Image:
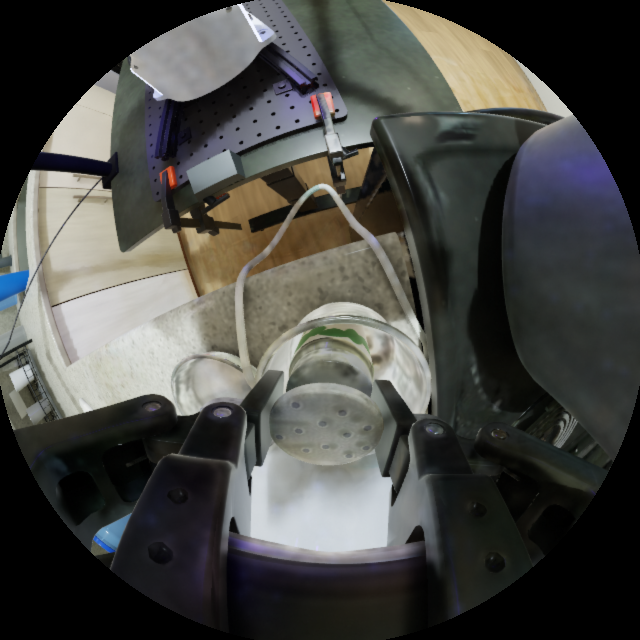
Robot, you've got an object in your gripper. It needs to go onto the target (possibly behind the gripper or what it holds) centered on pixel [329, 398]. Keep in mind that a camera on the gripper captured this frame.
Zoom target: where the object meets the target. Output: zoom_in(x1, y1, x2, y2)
zoom_in(240, 280, 450, 490)
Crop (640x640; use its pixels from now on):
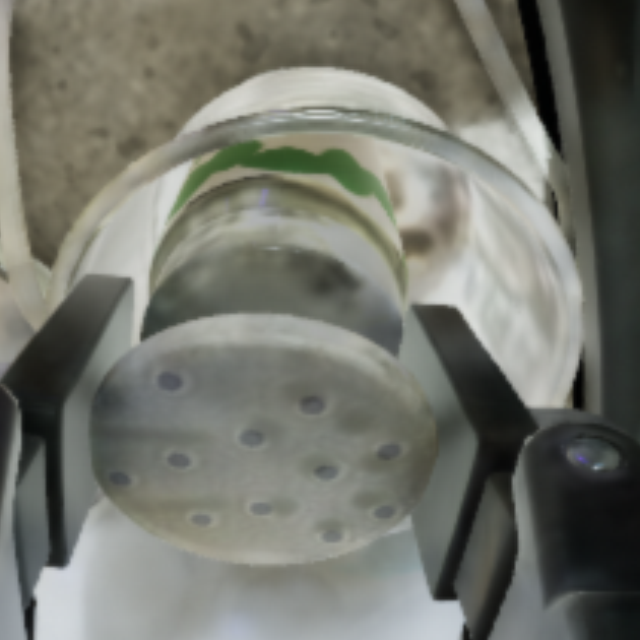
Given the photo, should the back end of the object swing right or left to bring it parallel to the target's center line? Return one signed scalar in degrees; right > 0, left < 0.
-1.4
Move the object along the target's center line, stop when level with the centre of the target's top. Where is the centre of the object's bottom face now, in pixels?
[274, 318]
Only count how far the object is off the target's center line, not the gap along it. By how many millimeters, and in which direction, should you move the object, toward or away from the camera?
8.1 mm away from the camera
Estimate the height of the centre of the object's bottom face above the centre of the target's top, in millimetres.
26.0 mm
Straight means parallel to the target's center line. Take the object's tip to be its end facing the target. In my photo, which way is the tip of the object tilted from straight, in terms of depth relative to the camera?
Toward the camera
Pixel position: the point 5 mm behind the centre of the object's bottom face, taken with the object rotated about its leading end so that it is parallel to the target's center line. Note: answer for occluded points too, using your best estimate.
[258, 474]
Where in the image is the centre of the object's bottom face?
[261, 442]
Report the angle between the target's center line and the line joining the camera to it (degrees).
37.9°
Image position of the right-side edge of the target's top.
[406, 370]
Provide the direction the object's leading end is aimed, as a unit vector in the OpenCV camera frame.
[0.07, -0.35, 0.93]
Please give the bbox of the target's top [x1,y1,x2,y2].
[138, 243, 407, 454]
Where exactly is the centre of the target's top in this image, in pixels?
[271, 361]
